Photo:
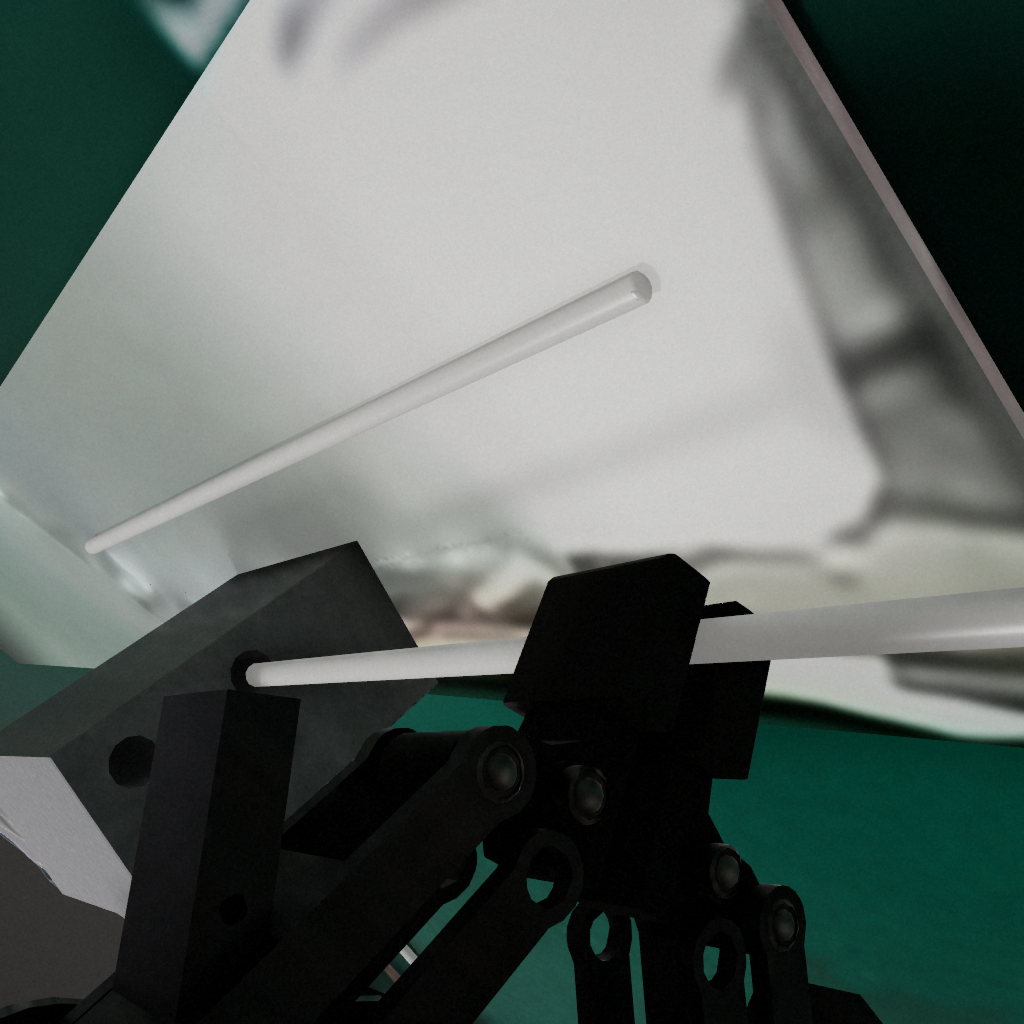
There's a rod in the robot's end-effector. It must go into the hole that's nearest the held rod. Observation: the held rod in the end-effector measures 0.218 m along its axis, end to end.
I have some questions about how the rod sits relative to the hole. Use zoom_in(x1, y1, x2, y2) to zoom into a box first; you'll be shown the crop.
zoom_in(180, 600, 300, 720)
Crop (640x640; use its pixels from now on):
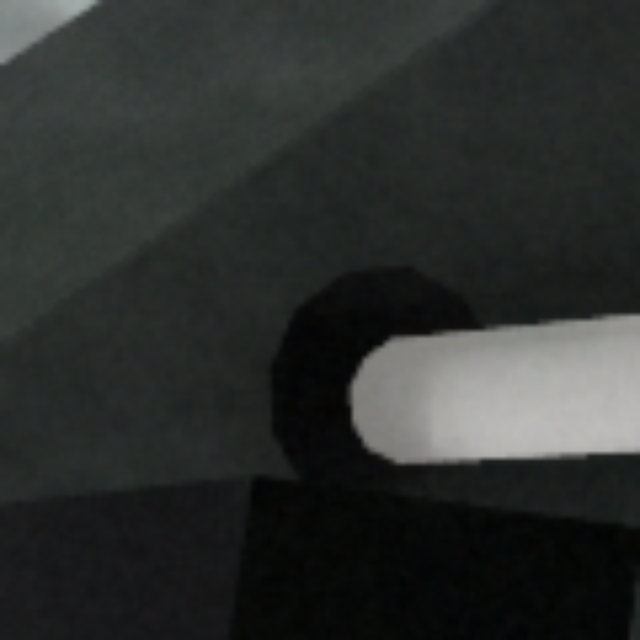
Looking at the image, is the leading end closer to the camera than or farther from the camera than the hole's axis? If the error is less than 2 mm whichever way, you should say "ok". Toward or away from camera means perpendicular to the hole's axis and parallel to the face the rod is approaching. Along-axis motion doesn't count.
ok
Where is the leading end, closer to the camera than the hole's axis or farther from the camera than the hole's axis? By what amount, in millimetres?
closer, 0.2 mm
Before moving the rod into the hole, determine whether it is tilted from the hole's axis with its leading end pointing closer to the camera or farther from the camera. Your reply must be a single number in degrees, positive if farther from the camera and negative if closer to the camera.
4
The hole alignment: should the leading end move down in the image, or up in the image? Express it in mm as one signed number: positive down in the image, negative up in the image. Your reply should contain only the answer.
-0.4
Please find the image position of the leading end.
(403, 400)
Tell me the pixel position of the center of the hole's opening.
(385, 391)
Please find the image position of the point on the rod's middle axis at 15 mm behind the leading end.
(577, 387)
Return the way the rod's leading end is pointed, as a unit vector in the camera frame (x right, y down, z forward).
[-0.61, 0.16, 0.78]
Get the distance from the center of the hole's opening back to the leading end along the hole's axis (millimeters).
1.6 mm
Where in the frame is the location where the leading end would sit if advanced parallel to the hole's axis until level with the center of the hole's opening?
(382, 402)
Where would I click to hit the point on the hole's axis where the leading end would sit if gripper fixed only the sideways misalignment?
(405, 388)
